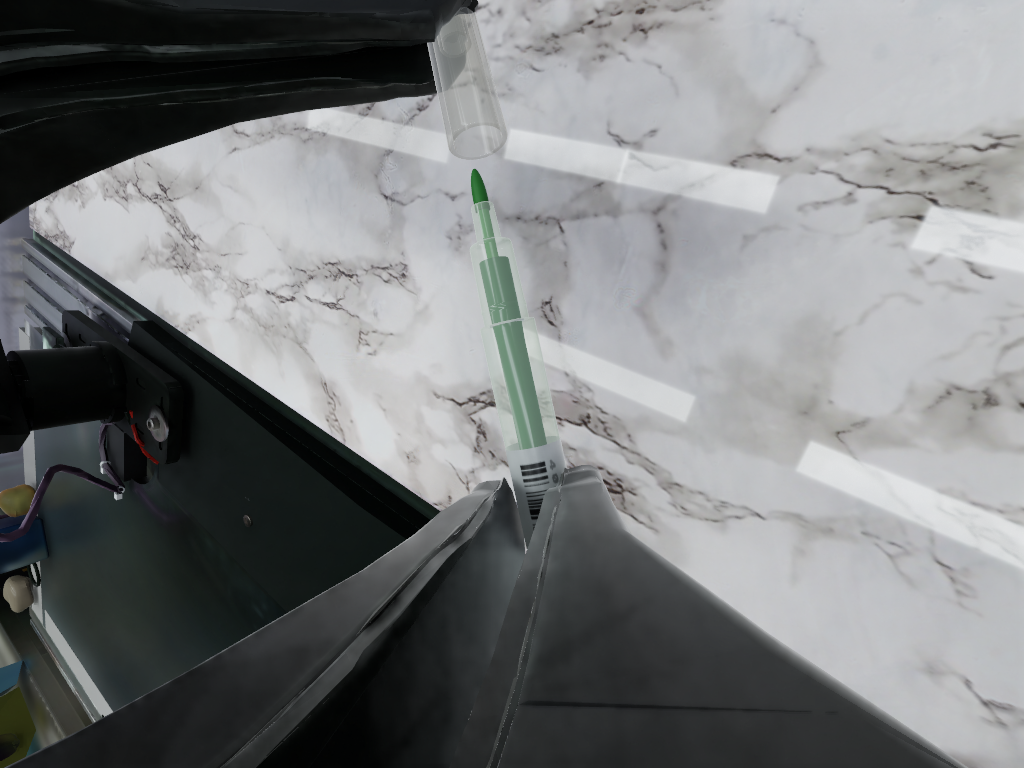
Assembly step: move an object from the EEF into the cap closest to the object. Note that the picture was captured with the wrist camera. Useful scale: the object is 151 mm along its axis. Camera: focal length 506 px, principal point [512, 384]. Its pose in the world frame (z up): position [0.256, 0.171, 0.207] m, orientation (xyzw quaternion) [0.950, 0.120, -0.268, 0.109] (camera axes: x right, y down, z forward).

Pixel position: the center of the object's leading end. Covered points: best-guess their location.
[474, 168]
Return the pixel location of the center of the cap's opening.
[478, 142]
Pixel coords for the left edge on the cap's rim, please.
[454, 148]
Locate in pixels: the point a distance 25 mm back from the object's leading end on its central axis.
[504, 312]
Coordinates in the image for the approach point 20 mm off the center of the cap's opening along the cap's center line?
[504, 250]
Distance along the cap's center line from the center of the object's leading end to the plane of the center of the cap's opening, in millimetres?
5 mm
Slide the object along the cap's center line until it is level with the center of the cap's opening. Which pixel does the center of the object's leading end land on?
[468, 144]
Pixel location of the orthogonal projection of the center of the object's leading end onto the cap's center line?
[484, 166]
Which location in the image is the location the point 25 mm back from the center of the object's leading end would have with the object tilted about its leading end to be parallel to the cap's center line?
[506, 307]
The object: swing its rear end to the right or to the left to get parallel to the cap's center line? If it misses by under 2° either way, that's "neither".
neither
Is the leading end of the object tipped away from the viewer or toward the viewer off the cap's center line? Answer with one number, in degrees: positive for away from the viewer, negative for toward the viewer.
-8.8
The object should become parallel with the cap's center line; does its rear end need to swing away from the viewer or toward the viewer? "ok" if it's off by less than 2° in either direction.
Toward
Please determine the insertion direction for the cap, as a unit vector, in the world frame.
[-0.52, 0.85, -0.11]
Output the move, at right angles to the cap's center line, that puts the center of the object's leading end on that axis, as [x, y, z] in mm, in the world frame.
[1.3, 0.7, -1.0]
